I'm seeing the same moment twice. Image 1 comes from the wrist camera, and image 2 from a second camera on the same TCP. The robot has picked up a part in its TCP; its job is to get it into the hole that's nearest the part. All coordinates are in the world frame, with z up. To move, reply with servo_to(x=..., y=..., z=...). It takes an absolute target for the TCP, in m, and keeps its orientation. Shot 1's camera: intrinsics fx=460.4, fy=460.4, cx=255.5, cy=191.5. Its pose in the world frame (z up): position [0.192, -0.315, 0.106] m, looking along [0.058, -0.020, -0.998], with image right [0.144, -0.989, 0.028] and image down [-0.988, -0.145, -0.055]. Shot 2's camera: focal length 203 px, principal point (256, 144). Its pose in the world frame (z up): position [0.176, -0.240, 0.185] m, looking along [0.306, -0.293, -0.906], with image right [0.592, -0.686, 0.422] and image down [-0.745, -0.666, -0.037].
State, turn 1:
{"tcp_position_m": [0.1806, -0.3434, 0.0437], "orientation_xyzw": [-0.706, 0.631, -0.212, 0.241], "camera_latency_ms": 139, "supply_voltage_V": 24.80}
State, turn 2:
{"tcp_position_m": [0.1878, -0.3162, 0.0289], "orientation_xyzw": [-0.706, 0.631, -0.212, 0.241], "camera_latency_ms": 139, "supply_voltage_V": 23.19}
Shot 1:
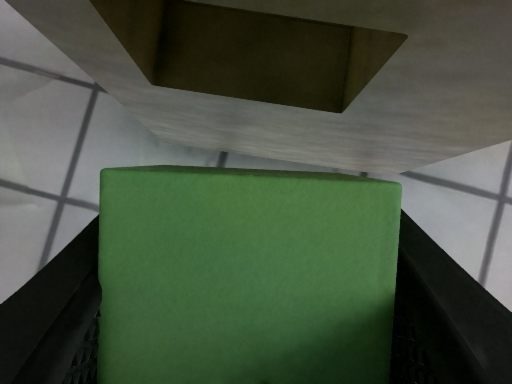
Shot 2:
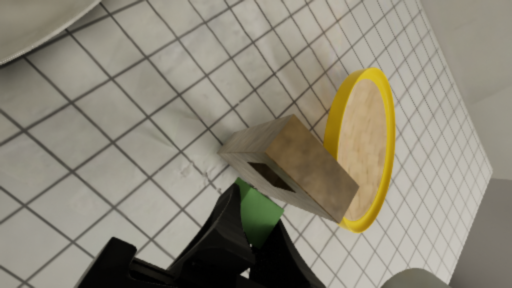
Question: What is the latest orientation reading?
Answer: [-0.706, 0.631, -0.212, 0.241]
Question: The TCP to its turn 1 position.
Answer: servo_to(x=0.1806, y=-0.3434, z=0.0437)
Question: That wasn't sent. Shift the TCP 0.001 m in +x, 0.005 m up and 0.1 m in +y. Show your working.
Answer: Now at [0.1878, -0.3162, 0.0289]
Move by [0.0010, 0.1000, 0.0050]
x: 0.1878 + 0.0010 = 0.1888
y: -0.3162 + 0.1000 = -0.2162
z: 0.0289 + 0.0050 = 0.0339
Answer: servo_to(x=0.1888, y=-0.2162, z=0.0339)
